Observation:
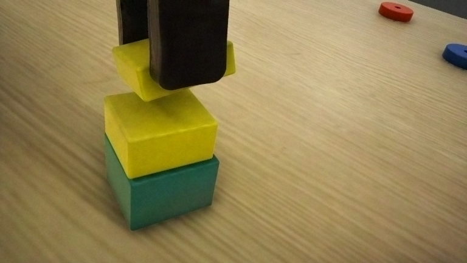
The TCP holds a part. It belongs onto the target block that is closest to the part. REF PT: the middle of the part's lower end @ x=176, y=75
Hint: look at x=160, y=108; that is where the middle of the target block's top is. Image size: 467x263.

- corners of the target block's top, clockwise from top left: x=102, y=94, x=186, y=83, x=220, y=122, x=128, y=141
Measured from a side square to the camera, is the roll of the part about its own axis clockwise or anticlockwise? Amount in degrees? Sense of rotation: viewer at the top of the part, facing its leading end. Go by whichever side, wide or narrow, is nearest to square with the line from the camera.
anticlockwise, 19°
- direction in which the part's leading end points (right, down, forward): [0.11, 0.86, 0.50]
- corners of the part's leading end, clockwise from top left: x=118, y=77, x=200, y=54, x=237, y=73, x=144, y=103
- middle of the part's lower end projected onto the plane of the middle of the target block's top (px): x=173, y=105
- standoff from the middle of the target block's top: 0.012 m
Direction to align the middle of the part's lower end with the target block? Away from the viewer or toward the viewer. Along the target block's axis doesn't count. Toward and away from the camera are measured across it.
toward
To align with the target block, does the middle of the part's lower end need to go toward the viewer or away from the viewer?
toward
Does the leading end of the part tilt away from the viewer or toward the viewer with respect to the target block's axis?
toward
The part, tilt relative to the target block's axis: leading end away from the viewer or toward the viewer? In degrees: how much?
toward, 7°
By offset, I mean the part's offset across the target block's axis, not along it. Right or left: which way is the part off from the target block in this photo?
It's off to the right.
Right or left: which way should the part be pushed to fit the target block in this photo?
It should be pushed to the left.
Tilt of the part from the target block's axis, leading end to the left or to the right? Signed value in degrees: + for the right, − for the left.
15
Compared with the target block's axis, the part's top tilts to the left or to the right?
left
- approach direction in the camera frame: [-0.16, 0.80, 0.58]
